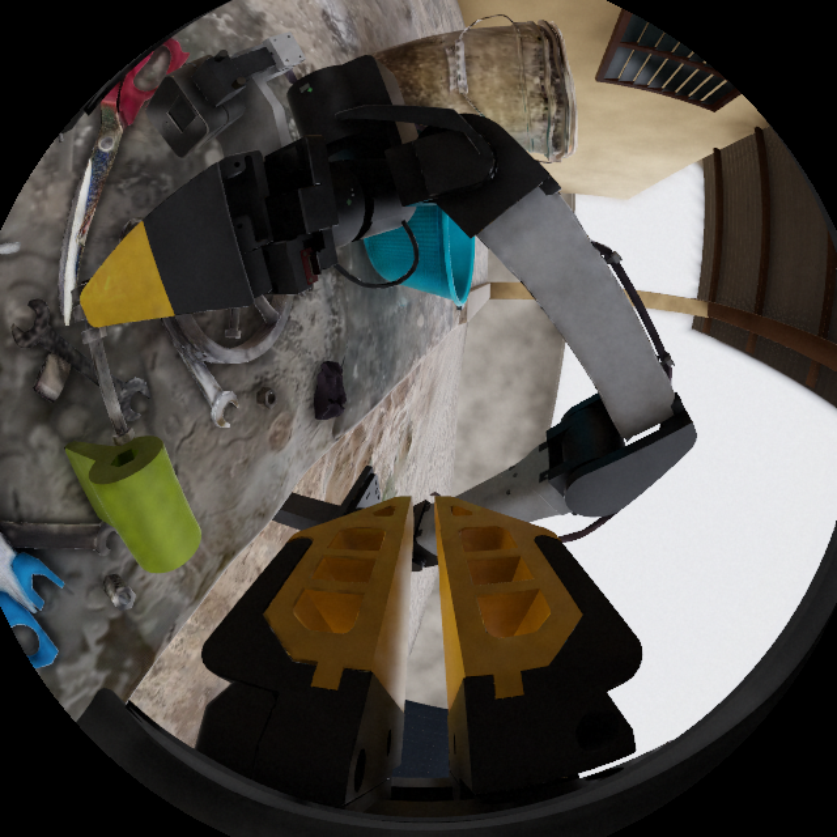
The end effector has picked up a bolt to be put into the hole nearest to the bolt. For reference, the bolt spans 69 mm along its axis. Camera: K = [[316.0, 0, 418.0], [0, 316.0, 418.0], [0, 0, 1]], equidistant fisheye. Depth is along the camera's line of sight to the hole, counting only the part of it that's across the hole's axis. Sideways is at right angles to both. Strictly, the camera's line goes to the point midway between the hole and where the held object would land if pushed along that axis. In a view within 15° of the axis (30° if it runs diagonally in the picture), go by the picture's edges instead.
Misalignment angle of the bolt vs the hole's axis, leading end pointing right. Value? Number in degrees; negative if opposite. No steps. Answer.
1
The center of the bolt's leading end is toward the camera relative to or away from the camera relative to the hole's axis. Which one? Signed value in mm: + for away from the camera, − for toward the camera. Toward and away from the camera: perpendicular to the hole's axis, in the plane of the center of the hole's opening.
3.0
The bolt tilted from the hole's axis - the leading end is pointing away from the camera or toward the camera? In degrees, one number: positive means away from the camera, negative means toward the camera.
0
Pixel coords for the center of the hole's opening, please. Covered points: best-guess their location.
[124, 457]
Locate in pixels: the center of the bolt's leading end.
[125, 440]
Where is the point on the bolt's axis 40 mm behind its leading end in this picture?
[97, 350]
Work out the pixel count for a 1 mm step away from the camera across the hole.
0.8
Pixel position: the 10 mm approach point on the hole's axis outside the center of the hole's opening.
[116, 436]
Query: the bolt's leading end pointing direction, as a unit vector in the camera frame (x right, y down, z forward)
[0.01, 0.89, 0.45]
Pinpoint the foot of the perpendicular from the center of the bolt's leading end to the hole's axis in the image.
[119, 445]
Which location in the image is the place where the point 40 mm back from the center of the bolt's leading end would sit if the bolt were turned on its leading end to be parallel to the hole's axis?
[99, 350]
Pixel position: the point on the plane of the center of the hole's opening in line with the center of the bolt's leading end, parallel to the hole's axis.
[129, 452]
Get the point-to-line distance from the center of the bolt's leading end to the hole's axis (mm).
4.4 mm
